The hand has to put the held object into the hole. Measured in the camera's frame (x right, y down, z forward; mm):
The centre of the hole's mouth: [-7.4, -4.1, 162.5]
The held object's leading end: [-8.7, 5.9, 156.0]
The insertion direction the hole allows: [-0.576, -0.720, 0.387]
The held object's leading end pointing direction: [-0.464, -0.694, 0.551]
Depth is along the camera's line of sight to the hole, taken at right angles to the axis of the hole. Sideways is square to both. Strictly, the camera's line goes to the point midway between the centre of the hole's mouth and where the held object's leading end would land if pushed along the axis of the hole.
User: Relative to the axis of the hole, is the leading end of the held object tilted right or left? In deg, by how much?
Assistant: 5 deg right
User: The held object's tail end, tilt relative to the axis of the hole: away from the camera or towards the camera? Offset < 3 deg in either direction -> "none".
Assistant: towards
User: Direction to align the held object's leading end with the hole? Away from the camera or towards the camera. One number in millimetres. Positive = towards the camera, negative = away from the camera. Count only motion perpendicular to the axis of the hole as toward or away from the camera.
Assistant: -3
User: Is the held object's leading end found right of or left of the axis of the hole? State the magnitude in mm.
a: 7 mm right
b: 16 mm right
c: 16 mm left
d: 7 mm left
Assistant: d
